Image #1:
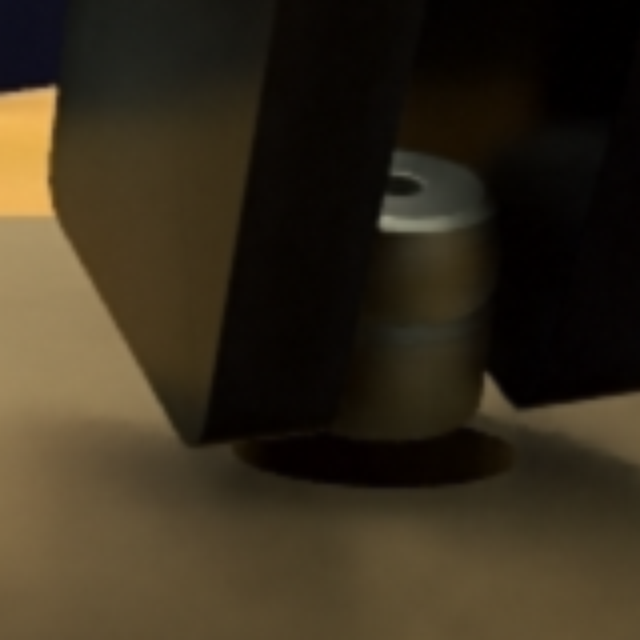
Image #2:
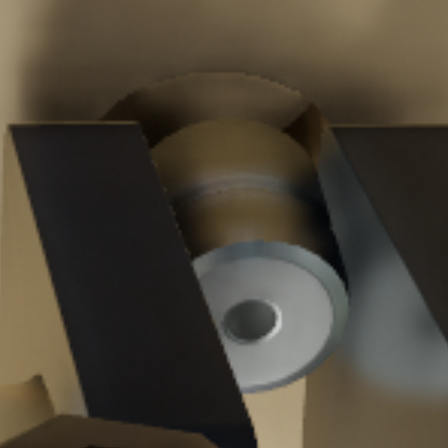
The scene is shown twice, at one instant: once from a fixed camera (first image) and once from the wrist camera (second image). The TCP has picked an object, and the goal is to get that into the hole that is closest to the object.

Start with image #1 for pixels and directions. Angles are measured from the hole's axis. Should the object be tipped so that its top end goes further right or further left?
left
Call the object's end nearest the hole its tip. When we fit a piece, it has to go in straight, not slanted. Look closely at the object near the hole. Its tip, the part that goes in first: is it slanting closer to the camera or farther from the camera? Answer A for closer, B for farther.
B
